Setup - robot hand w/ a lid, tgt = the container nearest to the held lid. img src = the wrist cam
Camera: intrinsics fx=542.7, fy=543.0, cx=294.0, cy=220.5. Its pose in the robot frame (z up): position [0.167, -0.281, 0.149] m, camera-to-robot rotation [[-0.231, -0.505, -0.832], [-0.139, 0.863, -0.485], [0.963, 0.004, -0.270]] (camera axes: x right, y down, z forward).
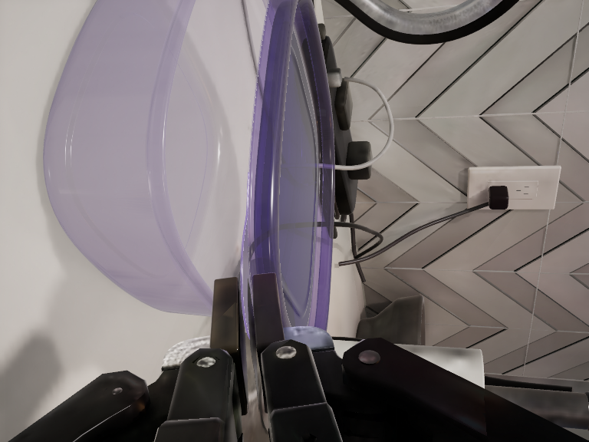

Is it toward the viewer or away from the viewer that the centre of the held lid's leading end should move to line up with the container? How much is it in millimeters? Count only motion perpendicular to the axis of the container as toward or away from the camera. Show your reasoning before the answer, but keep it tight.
Leading end at [295, 189], container at [255, 148]
Gap along the axis ≈ 19.3 mm
Pushed straight on, it lands at [258, 189]
Its miss has a component of 1.1 px away from the viewer
Scale that way ≈ 0.67 px/mm
Offset = 1.1 / 0.67 = 1.6 mm
Answer: toward, 1.6 mm
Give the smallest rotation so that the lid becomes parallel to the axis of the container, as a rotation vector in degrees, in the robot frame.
[-3, 4, 0]
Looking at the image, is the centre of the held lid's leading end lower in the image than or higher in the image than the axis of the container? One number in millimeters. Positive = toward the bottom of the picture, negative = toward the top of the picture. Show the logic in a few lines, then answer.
Leading end at [295, 189], container at [255, 148]
Gap along the axis ≈ 19.3 mm
Pushed straight on, it lands at [258, 189]
Its miss has a component of 41.6 px toward the bottom of the picture
Scale that way ≈ 2.02 px/mm
Offset = 41.6 / 2.02 = 20.6 mm
Answer: 20.6
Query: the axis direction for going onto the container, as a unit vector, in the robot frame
[0.00, 0.00, -1.00]
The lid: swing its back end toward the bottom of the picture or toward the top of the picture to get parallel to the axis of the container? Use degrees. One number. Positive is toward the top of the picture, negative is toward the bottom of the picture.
0
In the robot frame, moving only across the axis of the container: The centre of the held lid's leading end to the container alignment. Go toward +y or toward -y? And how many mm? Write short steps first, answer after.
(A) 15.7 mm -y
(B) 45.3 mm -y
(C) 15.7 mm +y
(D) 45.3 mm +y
Move toward the bottom of the picture ≈ -20.6 mm, along [-0.59, 0.81, 0.00]
Move away from the viewer ≈ -1.6 mm, along [-0.81, -0.59, 0.00]
y: -20.6 × 0.81 + -1.6 × -0.59 = -15.7 mm
Answer: A
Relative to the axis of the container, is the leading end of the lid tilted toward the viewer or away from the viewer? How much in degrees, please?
toward, 5°
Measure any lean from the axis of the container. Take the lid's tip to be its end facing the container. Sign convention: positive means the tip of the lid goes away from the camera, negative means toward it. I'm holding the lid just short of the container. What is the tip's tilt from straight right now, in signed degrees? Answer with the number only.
-5
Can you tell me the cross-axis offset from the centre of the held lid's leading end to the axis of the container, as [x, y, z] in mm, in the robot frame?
[13.4, -15.7, 0.0]
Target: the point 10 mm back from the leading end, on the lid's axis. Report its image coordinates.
[315, 189]
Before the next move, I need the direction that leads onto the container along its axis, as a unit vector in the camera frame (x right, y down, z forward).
[-0.96, 0.00, 0.27]
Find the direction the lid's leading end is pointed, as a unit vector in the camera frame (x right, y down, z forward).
[-0.98, 0.00, 0.18]
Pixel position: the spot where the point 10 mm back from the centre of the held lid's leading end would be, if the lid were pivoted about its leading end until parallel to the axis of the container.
[315, 189]
